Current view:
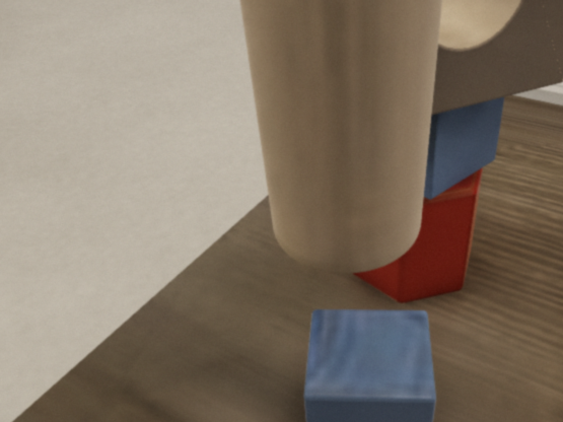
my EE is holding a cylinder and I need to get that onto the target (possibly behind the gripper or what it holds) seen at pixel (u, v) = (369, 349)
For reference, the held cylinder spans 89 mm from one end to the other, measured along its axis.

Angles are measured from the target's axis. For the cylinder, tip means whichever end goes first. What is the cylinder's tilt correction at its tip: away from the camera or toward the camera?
The tip needs 7° toward the camera.
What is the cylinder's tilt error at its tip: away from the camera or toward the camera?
The tip is off by 7° away from the camera.
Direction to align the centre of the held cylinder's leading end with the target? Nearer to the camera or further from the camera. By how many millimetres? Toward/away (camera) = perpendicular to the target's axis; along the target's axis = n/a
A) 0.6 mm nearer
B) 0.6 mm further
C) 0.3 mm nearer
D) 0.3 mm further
A
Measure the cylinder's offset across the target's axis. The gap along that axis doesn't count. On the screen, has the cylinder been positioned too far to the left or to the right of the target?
It has been positioned too far to the left.
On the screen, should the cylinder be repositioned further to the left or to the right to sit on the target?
It should be repositioned further to the right.
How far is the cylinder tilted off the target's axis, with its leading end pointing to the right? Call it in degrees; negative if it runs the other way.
0
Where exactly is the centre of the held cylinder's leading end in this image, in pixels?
(346,219)
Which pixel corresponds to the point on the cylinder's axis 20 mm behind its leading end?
(344,134)
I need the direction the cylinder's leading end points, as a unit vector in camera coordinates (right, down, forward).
[0.04, 0.65, 0.75]
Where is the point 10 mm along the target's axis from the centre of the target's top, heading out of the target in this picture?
(370,319)
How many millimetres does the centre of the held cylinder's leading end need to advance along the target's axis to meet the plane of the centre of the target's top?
36.7 mm
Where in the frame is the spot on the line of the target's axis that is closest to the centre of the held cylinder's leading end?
(371,221)
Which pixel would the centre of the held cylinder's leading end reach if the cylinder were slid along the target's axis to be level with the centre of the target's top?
(348,347)
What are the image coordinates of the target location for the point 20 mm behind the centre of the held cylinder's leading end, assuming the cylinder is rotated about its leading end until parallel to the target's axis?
(345,126)
